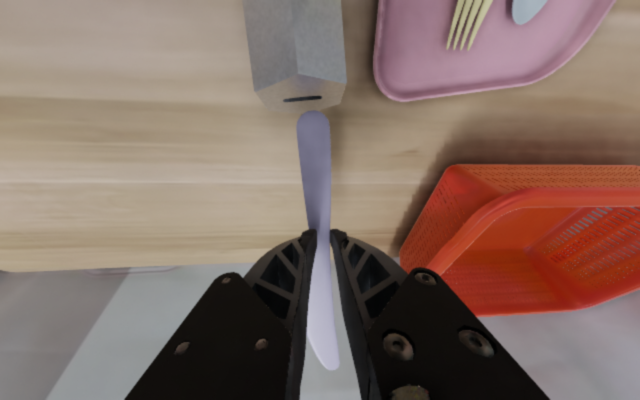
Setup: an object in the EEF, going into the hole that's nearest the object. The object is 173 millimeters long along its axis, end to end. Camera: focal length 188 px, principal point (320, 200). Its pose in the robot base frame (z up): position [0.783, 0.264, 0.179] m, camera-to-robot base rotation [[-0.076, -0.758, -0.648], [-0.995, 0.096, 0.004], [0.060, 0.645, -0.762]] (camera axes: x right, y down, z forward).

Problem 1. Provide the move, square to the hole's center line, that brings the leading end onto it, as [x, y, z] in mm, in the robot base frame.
[1.1, 5.1, 1.6]
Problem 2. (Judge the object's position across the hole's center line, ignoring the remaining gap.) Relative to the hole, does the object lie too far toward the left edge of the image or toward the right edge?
It lies too far toward the right edge.
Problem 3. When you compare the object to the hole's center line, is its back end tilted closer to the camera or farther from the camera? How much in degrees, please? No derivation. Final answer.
Farther, 0.7°
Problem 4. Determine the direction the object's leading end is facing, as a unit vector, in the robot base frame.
[0.84, -0.06, -0.54]
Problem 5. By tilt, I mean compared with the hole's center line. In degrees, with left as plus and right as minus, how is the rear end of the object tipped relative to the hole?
+3.5°
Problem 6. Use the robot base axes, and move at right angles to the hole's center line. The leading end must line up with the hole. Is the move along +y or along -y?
+y
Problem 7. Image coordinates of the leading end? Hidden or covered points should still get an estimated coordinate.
(312, 110)
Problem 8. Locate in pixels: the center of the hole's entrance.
(302, 98)
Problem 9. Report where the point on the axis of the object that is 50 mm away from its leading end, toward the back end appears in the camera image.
(316, 196)
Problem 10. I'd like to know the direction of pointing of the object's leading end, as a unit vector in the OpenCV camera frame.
[-0.03, -0.99, -0.14]
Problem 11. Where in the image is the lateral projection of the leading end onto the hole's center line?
(303, 110)
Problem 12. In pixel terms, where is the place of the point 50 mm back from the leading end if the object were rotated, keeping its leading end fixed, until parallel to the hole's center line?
(321, 196)
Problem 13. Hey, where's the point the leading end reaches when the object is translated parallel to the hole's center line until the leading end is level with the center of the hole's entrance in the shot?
(311, 99)
